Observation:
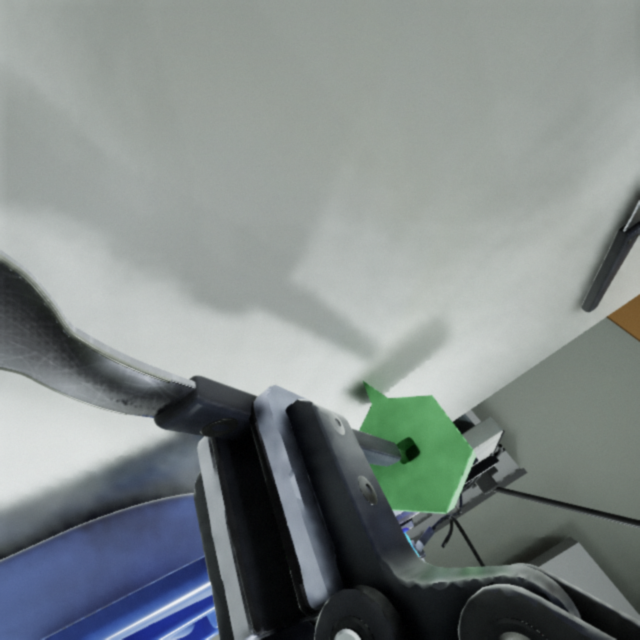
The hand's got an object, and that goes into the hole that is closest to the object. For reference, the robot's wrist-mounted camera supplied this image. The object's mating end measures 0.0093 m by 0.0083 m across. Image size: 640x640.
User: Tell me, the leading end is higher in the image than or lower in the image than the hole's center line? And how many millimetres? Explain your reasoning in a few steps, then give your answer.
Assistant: Leading end at (391, 454), hole at (406, 450)
Gap along the axis ≈ 7.3 mm
Pushed straight in, it lands at (395, 455)
Its miss has a component of 5.1 px toward the bottom of the picture
Scale that way ≈ 2.37 px/mm
Offset = 5.1 / 2.37 = 2.2 mm
So: 2.2 mm lower
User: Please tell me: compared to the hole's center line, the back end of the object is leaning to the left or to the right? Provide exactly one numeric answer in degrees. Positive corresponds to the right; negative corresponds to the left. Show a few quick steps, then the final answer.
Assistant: Leading end at (391, 454)
50 mm back along its center line: (336, 439)
If it were straight, that would be at (354, 445)
The difference has a component of 17.7 px to the left
At about 2.92 px/mm, that's 17.7 / 2.92 = 6.1 mm
Its back end leans asin(6.1 / 50) = 7° that way, so its leading end points to the right
So: -7
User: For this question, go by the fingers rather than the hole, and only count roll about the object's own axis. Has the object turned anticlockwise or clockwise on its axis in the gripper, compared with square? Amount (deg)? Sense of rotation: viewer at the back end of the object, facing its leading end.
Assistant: 7° clockwise
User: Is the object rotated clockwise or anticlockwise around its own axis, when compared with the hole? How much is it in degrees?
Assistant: 6° clockwise
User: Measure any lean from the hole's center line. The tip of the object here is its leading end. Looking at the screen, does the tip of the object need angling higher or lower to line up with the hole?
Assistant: Higher
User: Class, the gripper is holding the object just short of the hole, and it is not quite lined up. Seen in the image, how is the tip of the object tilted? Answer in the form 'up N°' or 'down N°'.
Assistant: down 2°
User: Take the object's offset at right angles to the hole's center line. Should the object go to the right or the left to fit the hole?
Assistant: It should go to the right.
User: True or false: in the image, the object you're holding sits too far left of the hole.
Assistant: True
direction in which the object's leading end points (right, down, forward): [0.52, 0.40, 0.75]
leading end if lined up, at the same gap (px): (402, 449)
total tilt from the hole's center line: 7°
